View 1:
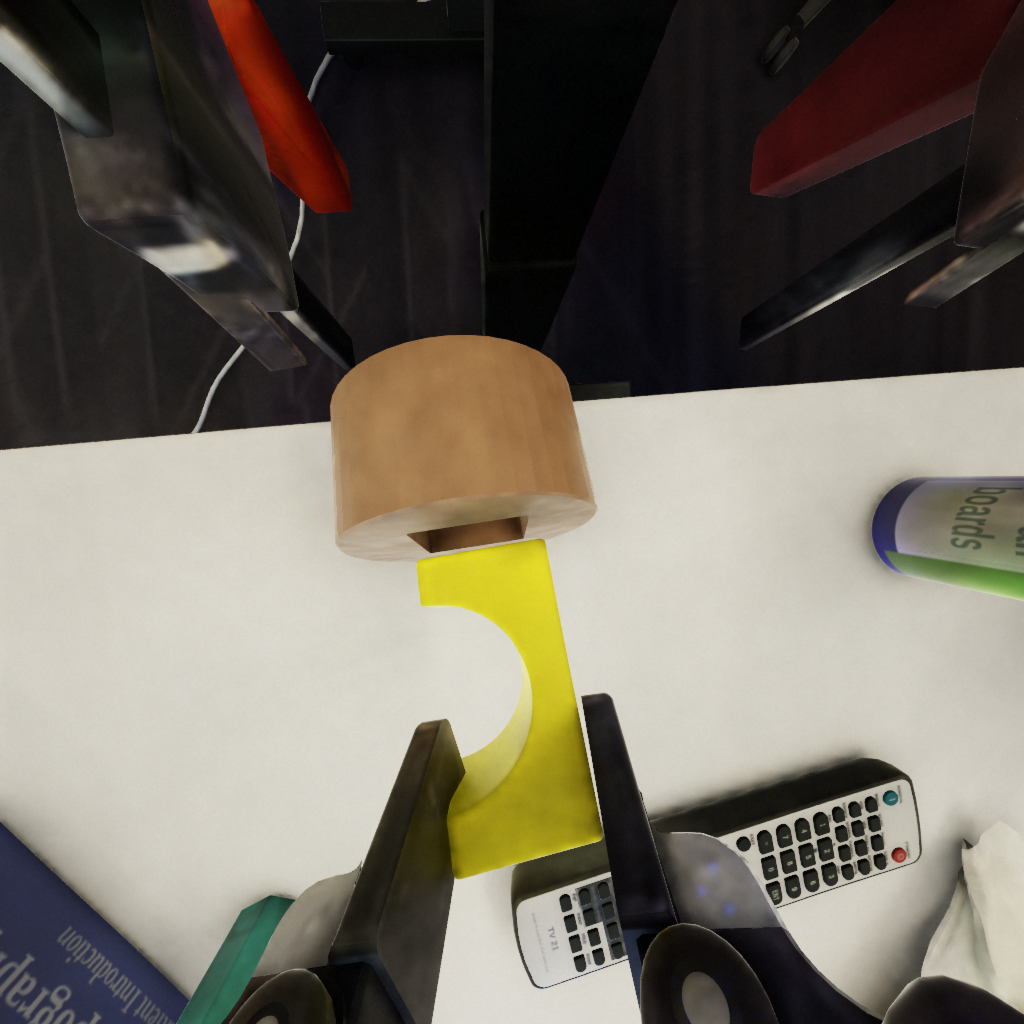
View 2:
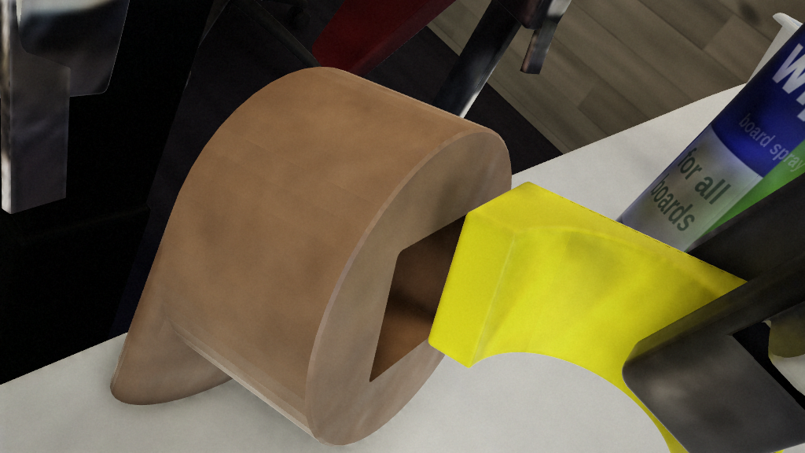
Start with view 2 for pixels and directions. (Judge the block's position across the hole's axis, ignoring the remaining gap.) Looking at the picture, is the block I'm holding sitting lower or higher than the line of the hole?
higher
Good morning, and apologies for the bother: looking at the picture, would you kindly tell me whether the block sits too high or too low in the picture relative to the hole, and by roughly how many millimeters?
Too high, by 12 mm
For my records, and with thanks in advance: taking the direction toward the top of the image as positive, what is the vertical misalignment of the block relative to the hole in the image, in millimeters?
+12 mm
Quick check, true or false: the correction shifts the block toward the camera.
False
